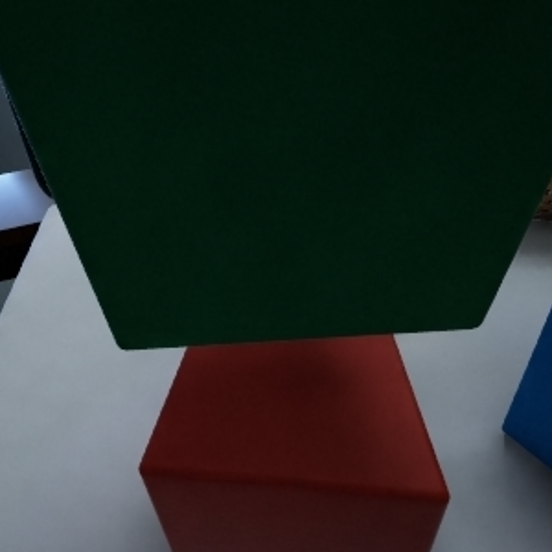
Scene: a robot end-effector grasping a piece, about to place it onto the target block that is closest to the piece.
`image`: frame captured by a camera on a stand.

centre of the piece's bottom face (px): x=274, y=253
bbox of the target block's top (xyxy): [133, 313, 456, 500]
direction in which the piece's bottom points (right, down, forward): [0.15, 0.73, 0.67]
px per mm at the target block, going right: 4.8
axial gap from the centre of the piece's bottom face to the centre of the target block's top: 26 mm
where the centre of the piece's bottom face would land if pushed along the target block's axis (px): x=279, y=360
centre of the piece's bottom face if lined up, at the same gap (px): x=278, y=267
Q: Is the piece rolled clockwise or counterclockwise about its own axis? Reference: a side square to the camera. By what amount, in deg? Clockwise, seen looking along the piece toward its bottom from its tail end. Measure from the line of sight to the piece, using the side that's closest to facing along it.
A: 3.7° counterclockwise
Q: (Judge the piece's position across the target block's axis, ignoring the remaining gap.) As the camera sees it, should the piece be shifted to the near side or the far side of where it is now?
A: the near side
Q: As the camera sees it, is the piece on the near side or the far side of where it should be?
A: the far side
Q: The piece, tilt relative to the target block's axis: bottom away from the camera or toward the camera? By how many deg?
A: 8.9° away
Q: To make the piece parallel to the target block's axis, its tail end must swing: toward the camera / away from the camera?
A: away
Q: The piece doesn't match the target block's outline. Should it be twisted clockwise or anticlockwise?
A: clockwise
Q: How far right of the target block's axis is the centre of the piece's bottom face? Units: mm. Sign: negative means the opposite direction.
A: -1
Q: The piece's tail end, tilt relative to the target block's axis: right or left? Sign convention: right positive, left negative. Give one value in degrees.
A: 1.3
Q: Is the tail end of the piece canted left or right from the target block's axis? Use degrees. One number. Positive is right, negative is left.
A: 1.3
